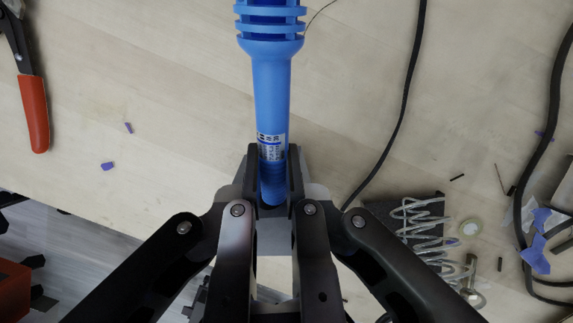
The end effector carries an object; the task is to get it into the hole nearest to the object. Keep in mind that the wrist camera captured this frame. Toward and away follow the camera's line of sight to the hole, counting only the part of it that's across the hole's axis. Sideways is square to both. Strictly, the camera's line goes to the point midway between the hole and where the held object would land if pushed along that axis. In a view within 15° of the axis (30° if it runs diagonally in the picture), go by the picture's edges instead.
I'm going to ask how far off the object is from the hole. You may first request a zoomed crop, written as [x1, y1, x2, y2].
[200, 120, 320, 240]
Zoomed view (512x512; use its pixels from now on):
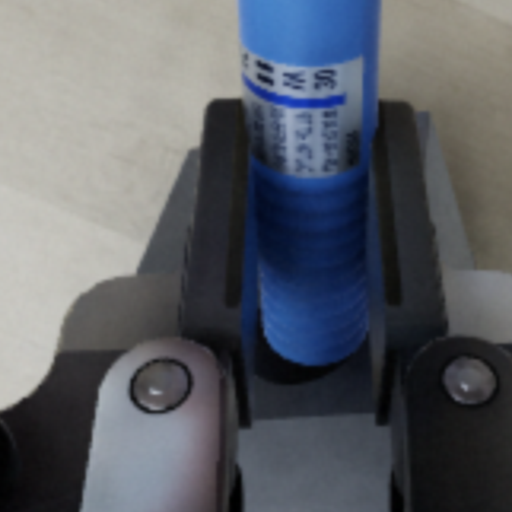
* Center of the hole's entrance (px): [305, 328]
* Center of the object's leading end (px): [316, 323]
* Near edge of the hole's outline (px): [327, 374]
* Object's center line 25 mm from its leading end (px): [313, 206]
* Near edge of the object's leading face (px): [334, 363]
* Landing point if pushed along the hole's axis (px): [322, 336]
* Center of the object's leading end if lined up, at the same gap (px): [298, 316]
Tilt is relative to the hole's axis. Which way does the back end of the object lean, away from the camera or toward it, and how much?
Toward the camera, 7 degrees.
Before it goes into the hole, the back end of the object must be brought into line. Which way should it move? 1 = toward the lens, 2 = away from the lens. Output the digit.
2
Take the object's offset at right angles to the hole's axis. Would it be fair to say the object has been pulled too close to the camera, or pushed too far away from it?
pulled
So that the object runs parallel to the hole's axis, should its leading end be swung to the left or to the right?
Right
